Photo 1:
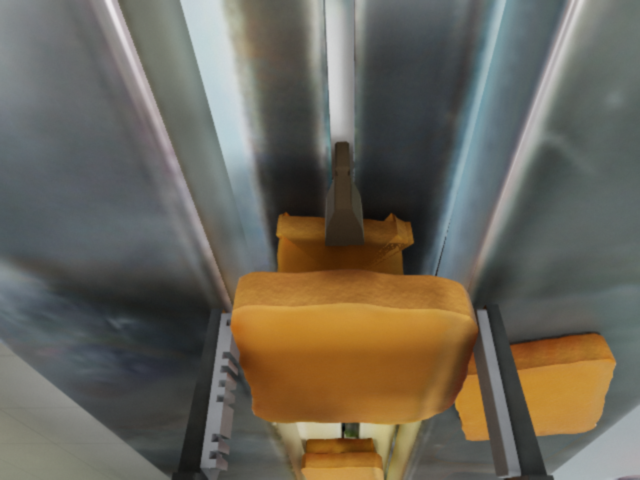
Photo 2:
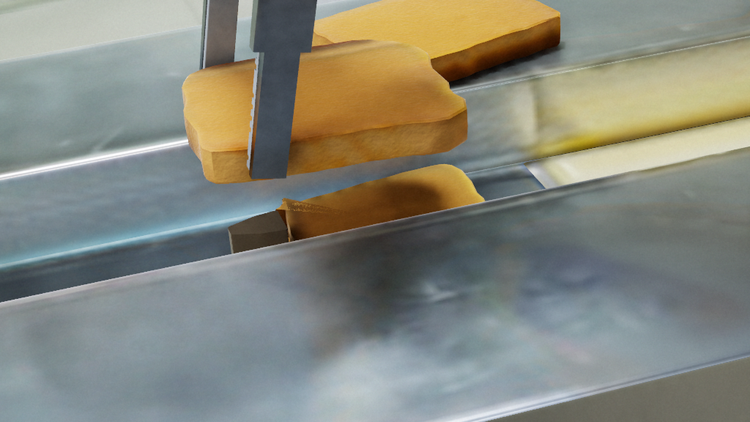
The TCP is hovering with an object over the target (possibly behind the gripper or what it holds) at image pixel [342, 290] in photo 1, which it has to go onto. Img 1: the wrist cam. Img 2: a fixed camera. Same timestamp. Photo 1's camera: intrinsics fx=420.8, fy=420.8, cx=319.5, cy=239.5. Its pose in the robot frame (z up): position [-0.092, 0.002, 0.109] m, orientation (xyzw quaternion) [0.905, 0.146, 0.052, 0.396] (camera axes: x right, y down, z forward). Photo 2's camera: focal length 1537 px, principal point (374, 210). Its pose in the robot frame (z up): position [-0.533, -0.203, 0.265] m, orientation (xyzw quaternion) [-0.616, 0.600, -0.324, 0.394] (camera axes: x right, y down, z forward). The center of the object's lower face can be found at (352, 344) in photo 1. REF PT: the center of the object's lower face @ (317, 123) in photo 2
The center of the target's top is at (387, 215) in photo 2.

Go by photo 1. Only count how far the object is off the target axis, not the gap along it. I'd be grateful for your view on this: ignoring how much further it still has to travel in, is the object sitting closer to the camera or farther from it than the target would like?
closer
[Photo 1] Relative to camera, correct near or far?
Far
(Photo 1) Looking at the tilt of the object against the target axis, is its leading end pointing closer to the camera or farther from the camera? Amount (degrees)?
1° closer
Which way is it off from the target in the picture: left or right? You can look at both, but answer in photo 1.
Right
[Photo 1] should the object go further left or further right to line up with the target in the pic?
further left
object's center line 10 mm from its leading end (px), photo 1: (352, 370)
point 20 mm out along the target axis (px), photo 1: (343, 326)
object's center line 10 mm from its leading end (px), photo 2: (315, 97)
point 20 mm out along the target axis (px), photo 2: (383, 168)
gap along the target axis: 41.3 mm
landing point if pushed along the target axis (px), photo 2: (327, 223)
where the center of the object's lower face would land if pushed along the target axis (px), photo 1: (349, 260)
